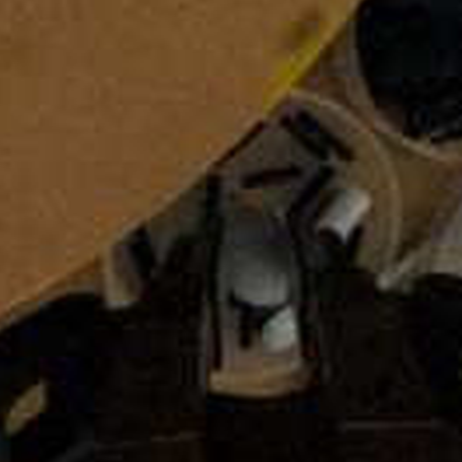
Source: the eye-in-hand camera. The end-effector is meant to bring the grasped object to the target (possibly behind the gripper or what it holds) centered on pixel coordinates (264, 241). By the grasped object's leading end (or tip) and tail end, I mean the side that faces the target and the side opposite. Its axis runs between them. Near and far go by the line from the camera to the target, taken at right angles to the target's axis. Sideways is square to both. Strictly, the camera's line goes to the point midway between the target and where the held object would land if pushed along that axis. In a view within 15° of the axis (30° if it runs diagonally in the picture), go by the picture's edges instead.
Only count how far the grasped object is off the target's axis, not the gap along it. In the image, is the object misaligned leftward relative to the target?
Yes
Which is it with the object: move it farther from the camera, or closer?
Move it farther from the camera, 2.9 mm.
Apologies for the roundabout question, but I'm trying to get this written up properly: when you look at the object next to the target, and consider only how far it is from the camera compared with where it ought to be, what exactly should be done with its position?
Move it farther from the camera
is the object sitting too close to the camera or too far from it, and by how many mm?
too close to the camera, 2.9 mm
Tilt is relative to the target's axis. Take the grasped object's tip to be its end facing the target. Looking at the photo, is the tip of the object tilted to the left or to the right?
To the right.
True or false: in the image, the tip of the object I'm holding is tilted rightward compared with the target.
True
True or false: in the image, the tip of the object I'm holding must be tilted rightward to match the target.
False
